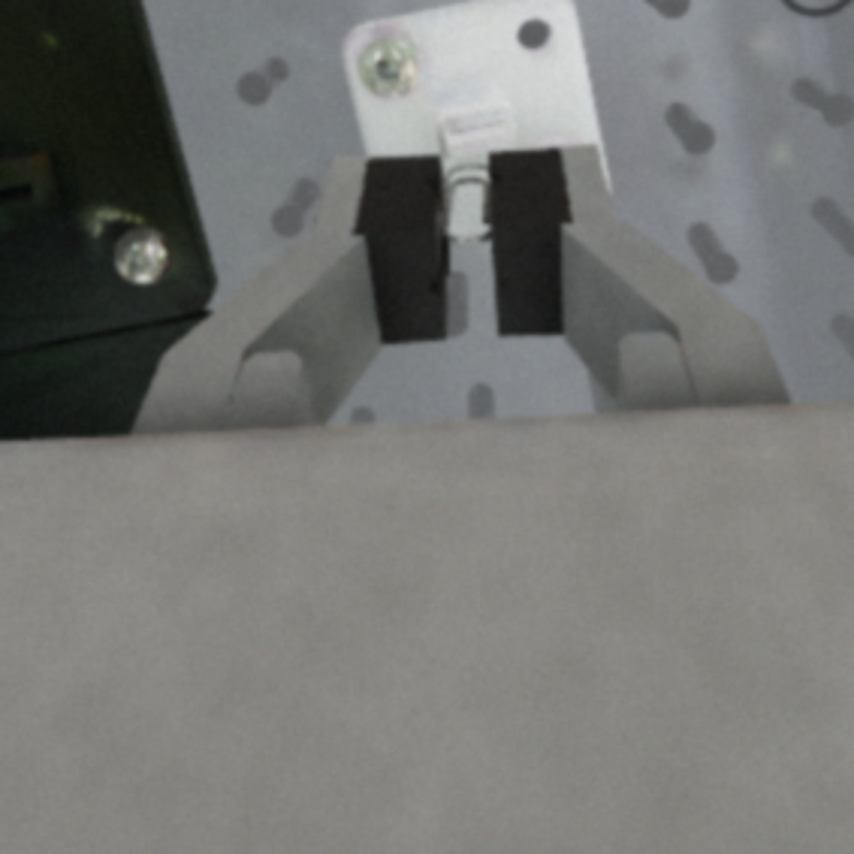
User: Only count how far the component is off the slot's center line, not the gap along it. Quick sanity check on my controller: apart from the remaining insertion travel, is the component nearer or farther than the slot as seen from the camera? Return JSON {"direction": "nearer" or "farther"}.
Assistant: {"direction": "farther"}
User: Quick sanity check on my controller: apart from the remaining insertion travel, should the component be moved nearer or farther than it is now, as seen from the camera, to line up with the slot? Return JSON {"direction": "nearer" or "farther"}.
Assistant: {"direction": "nearer"}
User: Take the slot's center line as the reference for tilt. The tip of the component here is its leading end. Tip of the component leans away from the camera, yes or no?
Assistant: Yes
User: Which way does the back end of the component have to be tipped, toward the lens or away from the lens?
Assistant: Away from the lens
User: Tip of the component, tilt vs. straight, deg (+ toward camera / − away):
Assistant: -5°
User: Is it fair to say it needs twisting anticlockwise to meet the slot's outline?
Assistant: Yes
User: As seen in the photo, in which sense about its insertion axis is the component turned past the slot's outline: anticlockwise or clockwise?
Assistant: clockwise
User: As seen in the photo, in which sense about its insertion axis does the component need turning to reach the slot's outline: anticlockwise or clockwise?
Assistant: anticlockwise
